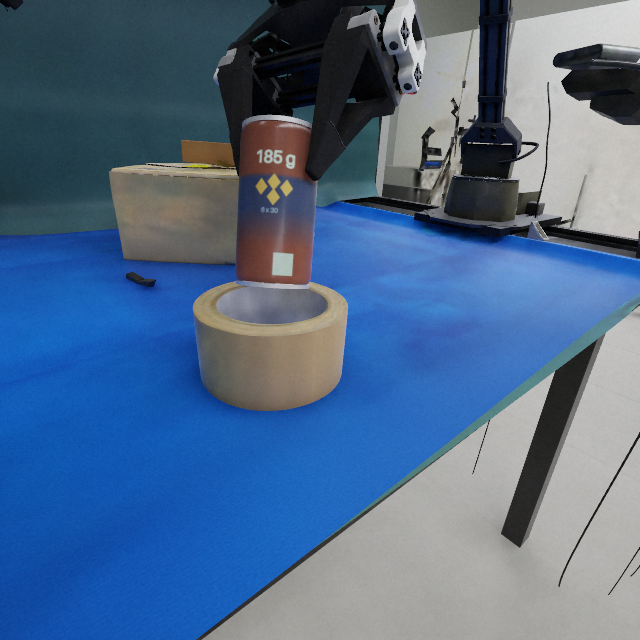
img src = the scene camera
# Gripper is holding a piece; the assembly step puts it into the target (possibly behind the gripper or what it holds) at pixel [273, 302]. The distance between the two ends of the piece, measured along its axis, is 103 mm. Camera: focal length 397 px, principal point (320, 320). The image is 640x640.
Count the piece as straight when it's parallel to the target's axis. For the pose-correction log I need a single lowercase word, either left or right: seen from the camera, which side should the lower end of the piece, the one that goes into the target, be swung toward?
right
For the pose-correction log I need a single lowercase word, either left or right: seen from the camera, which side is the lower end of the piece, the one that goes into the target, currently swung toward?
left
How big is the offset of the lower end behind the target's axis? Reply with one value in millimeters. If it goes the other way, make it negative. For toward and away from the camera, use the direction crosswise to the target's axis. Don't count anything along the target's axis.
+1.2
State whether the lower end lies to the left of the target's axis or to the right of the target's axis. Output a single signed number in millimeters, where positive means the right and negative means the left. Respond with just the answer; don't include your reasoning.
0.0
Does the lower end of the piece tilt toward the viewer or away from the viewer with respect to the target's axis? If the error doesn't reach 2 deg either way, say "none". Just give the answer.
toward
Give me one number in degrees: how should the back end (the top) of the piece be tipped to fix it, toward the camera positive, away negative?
+16.2°
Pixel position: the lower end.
(272, 285)
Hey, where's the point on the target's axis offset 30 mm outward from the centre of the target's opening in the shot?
(272, 260)
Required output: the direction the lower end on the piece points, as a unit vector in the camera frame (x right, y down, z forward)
[-0.07, 0.99, 0.14]
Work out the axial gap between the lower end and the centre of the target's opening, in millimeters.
11.9 mm
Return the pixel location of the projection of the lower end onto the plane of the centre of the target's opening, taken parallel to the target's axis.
(273, 301)
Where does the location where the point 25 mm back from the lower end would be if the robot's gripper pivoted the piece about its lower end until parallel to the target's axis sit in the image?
(272, 250)
